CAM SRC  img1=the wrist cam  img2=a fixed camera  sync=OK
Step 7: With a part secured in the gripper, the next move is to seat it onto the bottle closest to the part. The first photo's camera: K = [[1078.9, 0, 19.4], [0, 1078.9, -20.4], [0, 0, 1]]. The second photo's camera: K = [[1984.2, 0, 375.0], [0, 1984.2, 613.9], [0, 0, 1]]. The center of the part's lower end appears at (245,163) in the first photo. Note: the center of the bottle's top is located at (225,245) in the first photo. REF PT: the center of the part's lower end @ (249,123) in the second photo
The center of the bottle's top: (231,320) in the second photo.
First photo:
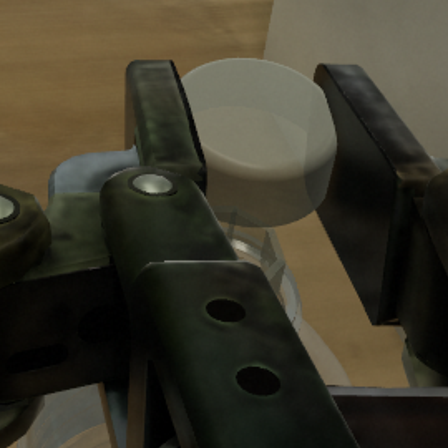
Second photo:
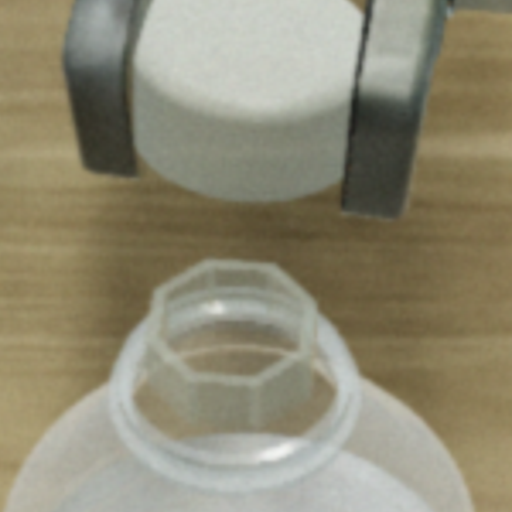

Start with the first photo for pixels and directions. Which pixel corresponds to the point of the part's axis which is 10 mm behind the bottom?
(253,115)
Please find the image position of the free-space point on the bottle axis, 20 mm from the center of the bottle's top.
(242,155)
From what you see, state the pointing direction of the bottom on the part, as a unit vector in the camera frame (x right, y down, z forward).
[0.00, 0.80, 0.59]
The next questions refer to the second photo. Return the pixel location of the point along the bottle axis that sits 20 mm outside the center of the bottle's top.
(227,190)
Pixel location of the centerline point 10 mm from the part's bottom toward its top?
(252,43)
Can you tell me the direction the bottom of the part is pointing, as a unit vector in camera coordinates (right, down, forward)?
[-0.09, 0.62, 0.78]
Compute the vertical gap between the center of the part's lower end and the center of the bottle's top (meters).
0.024 m
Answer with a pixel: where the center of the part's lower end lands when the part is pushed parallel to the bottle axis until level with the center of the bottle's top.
(252,282)
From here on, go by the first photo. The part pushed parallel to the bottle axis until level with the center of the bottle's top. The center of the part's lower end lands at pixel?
(223,273)
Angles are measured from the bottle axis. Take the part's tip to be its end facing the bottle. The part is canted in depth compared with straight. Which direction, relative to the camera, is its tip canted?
Away from the camera
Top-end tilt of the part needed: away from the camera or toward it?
The top end needs tilting 5.0° away from the camera.
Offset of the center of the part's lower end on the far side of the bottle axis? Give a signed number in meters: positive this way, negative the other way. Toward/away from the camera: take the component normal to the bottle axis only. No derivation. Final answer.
-0.006
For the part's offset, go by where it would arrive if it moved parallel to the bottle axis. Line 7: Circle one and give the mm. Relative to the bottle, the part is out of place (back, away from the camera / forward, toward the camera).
Forward, toward the camera, 6 mm
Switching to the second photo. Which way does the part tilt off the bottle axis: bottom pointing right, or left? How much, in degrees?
left, 3.0 degrees
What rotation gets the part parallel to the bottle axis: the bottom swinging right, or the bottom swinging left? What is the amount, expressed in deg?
right, 3.0 degrees
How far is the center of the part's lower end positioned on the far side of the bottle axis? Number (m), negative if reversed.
0.006
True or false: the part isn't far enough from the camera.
False
